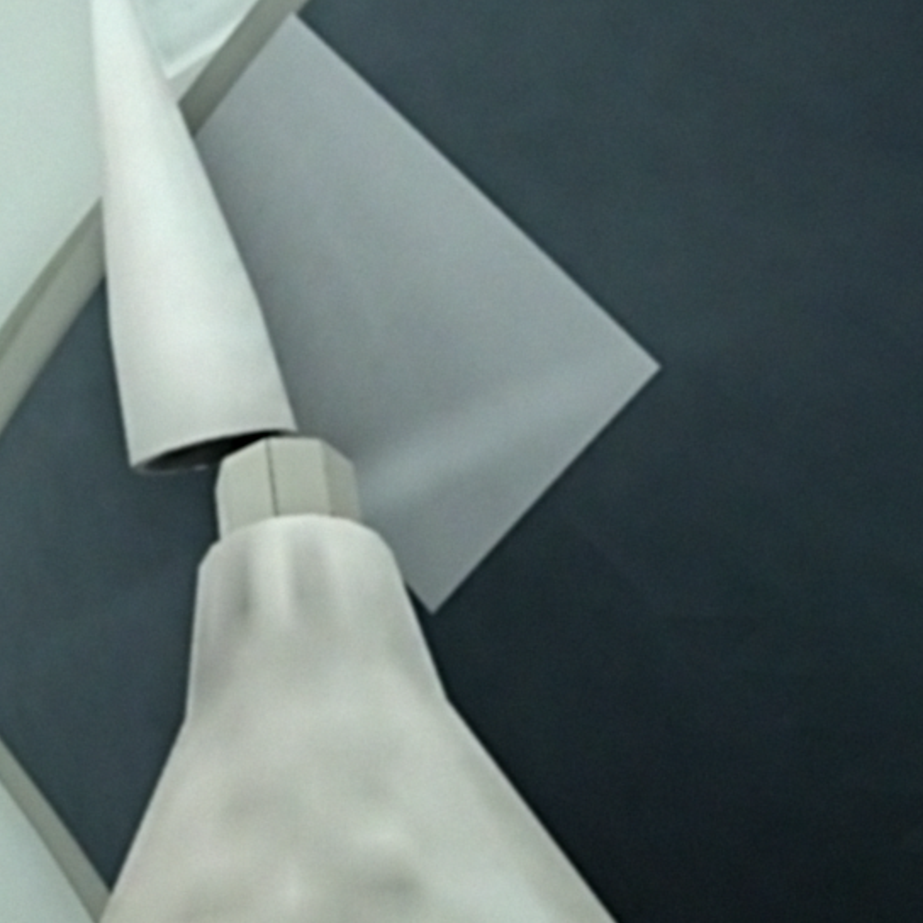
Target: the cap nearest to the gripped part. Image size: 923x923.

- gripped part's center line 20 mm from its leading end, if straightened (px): x=343, y=725
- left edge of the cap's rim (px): x=142, y=468
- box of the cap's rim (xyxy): [142, 432, 285, 471]
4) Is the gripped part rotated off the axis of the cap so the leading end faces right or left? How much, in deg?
right, 6°
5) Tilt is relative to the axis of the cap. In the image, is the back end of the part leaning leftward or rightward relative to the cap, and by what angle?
Leftward, 6°
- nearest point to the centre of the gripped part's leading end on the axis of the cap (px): x=225, y=501
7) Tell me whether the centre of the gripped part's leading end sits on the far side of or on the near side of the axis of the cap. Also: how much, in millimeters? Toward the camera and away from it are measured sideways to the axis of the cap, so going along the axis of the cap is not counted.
near side, 8 mm
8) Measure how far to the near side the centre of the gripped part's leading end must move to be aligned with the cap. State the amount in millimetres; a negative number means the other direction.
-8
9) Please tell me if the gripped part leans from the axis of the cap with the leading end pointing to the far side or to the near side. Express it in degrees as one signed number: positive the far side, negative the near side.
+26
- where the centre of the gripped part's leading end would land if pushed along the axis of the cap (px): x=270, y=425
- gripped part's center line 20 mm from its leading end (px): x=313, y=701
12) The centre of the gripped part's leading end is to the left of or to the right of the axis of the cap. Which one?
right
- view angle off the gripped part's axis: 56°
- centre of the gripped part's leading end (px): x=283, y=476
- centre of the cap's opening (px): x=213, y=452
